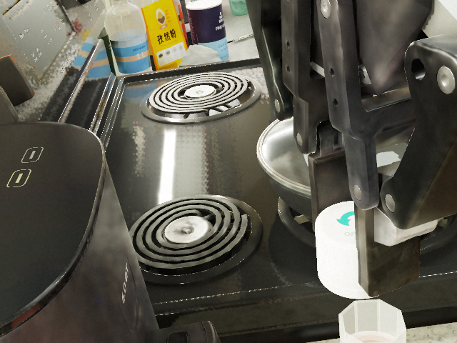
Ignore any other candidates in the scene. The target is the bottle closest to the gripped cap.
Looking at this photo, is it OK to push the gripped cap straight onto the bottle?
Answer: No. Move the gripped cap 5 mm right and 12 mm closer to the camera. Then guide it straight on.
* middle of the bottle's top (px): [371, 321]
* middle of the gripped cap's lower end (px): [357, 271]
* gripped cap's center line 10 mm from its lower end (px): [356, 250]
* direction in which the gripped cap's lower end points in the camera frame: [0.14, 0.86, 0.50]
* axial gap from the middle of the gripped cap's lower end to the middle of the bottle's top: 14 mm
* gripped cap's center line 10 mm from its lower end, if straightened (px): [356, 250]
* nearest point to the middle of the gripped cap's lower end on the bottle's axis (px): [371, 292]
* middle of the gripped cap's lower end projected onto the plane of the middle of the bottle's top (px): [358, 299]
